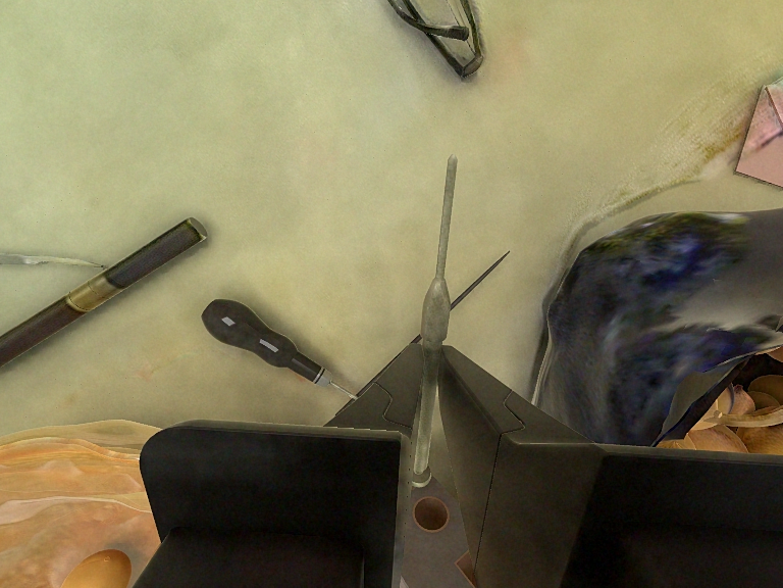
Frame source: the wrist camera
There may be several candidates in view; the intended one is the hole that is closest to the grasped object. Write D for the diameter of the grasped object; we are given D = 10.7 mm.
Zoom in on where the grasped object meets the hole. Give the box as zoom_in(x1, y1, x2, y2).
zoom_in(300, 368, 520, 588)
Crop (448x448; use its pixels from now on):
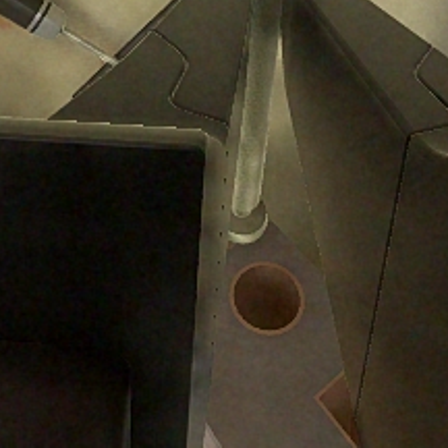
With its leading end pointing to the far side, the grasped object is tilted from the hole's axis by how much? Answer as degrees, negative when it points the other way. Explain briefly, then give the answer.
Leading end at [239, 222]
50 mm back along its center line: [260, 34]
If it were straight, that would be at [237, 10]
The difference has a component of 20.7 px to the near side
At about 3.3 px/mm, that's 20.7 / 3.3 = 6.3 mm
Its back end leans asin(6.3 / 50) = 7° that way, so its leading end points to the far side
Answer: 7
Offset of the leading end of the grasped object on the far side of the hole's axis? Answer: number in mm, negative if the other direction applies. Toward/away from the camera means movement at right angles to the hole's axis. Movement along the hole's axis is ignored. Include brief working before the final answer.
Leading end at [239, 222], hole at [266, 296]
Gap along the axis ≈ 21.7 mm
Pushed straight in, it lands at [240, 300]
Its miss has a component of 5.5 px to the near side
Scale that way ≈ 4.57 px/mm
Offset = 5.5 / 4.57 = 1.2 mm
Answer: -1.2
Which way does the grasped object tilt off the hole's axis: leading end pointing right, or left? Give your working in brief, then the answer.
Leading end at [239, 222]
50 mm back along its center line: [260, 34]
If it were straight, that would be at [237, 10]
The difference has a component of 23.4 px right
At about 5.78 px/mm, that's 23.4 / 5.78 = 4.0 mm
Its back end leans asin(4.0 / 50) = 5° that way, so its leading end points left
Answer: left
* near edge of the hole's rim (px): [267, 330]
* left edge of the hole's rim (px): [233, 294]
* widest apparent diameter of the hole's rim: 69 px
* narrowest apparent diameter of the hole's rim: 63 px
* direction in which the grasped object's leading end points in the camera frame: [-0.03, 0.90, 0.44]
